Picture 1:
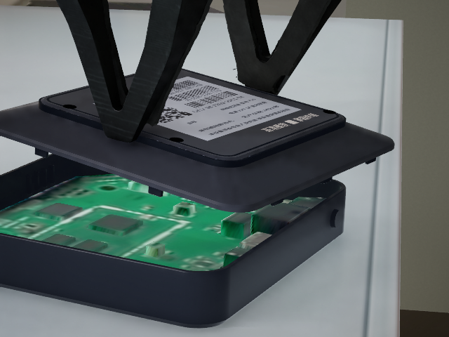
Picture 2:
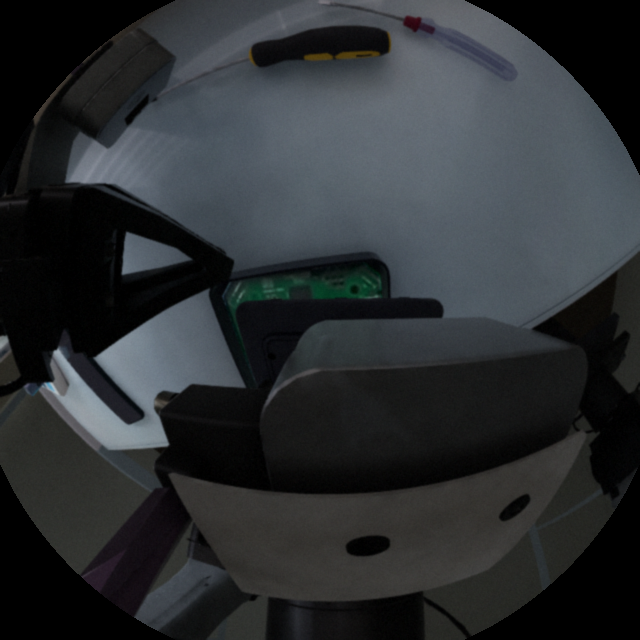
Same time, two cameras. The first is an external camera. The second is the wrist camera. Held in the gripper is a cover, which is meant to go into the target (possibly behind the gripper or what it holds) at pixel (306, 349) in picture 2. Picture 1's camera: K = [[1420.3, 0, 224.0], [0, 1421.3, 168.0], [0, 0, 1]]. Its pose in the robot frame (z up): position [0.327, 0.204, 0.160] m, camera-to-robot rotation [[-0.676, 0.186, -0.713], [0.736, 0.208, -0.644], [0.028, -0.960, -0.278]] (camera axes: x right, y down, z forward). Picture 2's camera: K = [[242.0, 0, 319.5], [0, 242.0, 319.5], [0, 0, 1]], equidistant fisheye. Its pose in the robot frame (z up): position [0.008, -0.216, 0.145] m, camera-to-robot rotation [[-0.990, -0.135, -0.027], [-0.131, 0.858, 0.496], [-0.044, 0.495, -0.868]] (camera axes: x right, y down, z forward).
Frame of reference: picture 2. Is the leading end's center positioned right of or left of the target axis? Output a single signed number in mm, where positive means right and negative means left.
21.5
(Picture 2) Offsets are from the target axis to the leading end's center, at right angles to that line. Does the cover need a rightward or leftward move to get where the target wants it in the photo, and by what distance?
Leftward, 21.5 mm
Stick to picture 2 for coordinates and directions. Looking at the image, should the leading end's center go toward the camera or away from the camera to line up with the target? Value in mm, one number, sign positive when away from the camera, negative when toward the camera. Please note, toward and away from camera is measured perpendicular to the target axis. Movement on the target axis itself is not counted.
-4.4
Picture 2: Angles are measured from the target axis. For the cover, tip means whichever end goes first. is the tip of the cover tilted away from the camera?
no
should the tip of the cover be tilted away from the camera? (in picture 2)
yes
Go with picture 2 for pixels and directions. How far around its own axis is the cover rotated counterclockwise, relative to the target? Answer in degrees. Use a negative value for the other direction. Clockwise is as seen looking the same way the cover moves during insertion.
-7
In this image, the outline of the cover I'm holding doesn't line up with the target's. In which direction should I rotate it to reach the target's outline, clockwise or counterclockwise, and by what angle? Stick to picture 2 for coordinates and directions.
Counterclockwise, 7°.
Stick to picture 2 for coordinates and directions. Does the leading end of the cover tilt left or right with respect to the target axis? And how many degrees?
left, 1 degree
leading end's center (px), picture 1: [192, 142]
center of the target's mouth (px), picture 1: [140, 197]
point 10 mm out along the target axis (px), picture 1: [141, 169]
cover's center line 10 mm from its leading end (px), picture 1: [195, 114]
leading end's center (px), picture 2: [339, 372]
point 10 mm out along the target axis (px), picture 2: [305, 359]
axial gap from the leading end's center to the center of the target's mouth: 15.7 mm
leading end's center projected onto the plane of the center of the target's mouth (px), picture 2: [339, 356]
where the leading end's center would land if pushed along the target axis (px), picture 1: [191, 186]
